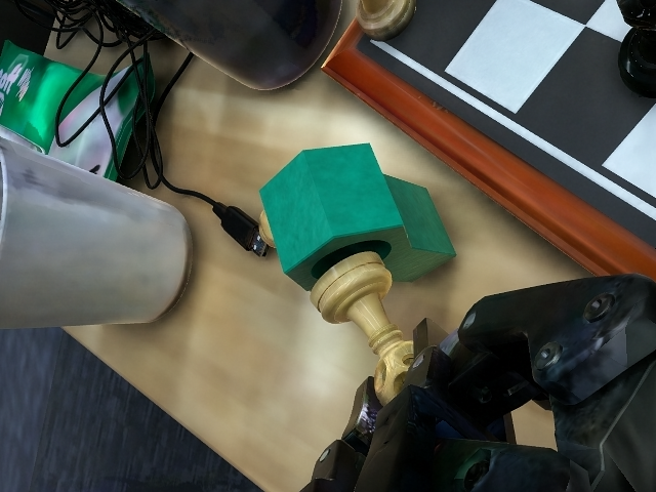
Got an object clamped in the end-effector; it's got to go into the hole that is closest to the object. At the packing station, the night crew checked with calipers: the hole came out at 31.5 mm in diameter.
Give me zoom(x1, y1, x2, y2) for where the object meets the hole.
zoom(240, 180, 490, 430)
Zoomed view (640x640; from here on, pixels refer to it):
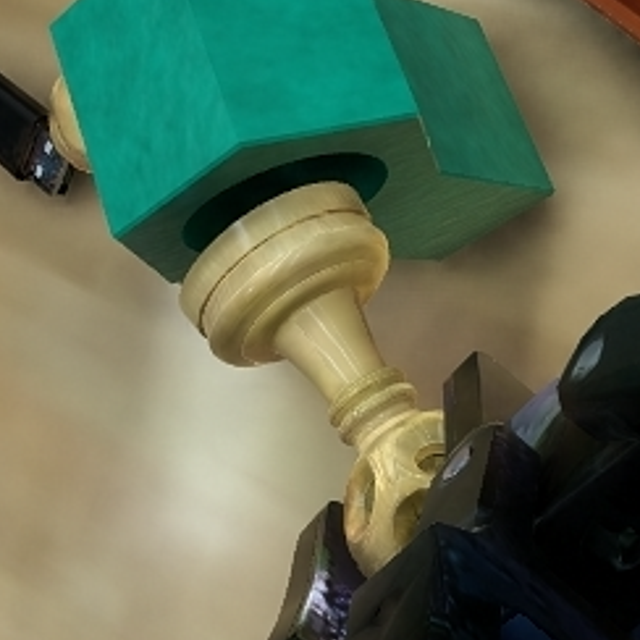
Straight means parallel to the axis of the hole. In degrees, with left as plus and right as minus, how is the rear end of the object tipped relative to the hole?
-14°
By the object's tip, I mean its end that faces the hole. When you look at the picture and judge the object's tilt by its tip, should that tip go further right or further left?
The tip should go further right.
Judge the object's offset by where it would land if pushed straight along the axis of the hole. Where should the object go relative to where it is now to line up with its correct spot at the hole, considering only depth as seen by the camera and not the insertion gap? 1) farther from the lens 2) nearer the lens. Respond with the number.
2
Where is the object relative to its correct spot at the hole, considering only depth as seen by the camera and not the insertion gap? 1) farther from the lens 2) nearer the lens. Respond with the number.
1
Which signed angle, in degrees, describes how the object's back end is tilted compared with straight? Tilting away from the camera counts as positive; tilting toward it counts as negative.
-6°
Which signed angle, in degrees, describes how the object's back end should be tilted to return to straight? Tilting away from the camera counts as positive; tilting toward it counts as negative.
+6°
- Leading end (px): (271, 254)
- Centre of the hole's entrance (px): (285, 206)
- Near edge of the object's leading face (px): (251, 210)
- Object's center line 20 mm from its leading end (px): (345, 362)
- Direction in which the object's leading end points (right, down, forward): [-0.50, -0.72, 0.48]
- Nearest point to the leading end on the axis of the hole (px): (296, 238)
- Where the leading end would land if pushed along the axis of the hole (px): (260, 223)
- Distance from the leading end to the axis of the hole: 5.3 mm
